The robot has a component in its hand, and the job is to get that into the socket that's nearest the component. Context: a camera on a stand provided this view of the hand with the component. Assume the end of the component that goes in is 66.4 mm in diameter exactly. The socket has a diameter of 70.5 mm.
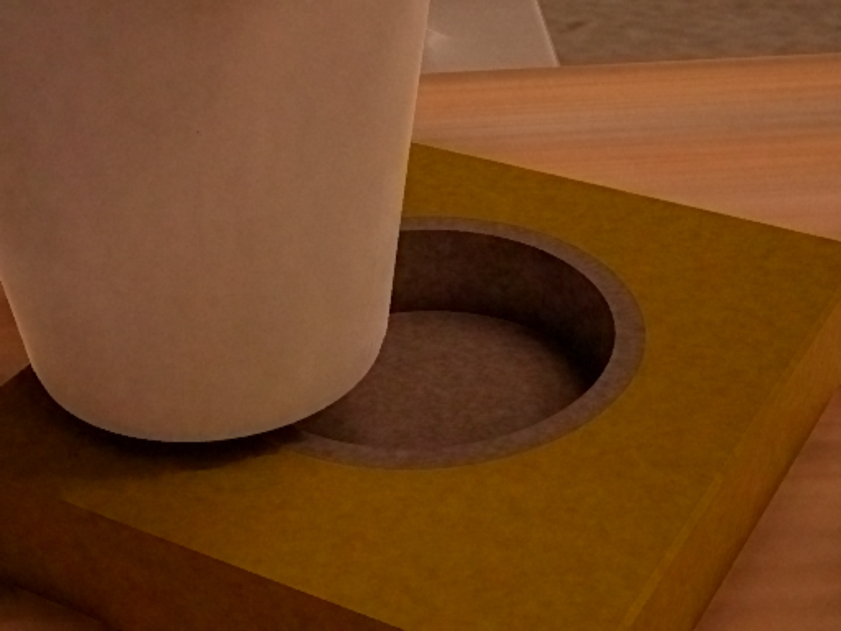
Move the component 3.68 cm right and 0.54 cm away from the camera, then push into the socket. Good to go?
Yes. It's already straight, so go ahead.

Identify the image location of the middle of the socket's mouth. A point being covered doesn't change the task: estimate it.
(419, 328)

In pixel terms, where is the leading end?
(211, 335)

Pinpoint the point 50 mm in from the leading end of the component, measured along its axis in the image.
(182, 72)

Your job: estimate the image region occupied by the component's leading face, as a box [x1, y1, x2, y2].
[33, 245, 385, 444]

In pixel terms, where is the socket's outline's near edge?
(440, 447)

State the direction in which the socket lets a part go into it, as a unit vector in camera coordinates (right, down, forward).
[0.03, 0.84, 0.55]

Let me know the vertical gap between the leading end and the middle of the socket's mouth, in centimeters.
0.56 cm

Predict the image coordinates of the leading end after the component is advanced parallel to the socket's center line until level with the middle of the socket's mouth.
(214, 362)
